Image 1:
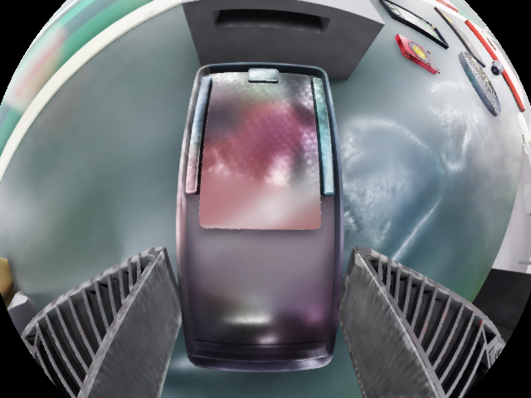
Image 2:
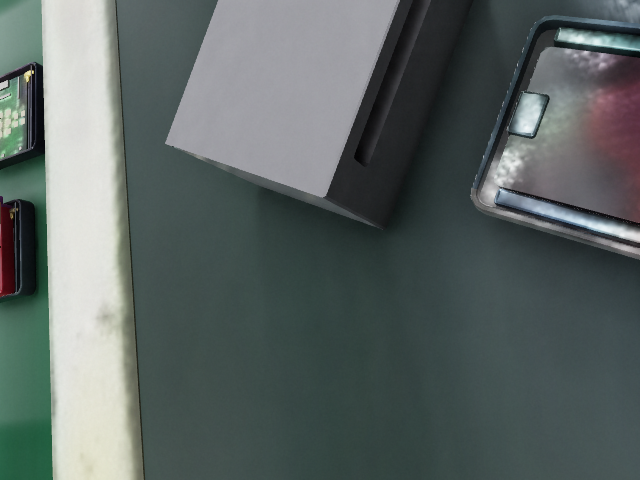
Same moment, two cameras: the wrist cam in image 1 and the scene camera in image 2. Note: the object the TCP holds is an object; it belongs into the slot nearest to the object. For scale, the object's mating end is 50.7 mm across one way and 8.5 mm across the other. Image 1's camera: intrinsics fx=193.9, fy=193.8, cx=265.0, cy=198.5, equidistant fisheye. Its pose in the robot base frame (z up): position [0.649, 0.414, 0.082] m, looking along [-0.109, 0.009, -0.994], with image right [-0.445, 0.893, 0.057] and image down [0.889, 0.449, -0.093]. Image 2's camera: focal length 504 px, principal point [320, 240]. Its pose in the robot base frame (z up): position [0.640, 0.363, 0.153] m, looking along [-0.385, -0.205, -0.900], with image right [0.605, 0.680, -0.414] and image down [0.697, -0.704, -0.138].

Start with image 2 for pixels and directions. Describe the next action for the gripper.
Shift the object 5 mm toward the top of the picture and 6 mm nearer to the camera. Then push it straight in.
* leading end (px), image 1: [262, 68]
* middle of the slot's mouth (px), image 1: [271, 18]
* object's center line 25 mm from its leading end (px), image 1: [260, 119]
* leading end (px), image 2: [502, 114]
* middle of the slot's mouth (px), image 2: [395, 70]
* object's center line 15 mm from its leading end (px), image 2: [563, 127]
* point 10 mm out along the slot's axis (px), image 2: [430, 77]
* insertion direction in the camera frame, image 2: [-0.84, -0.33, 0.44]
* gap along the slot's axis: 29 mm
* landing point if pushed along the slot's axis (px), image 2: [399, 92]
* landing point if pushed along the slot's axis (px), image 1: [263, 30]
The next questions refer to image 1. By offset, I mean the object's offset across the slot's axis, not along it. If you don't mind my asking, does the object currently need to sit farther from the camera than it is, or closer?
closer
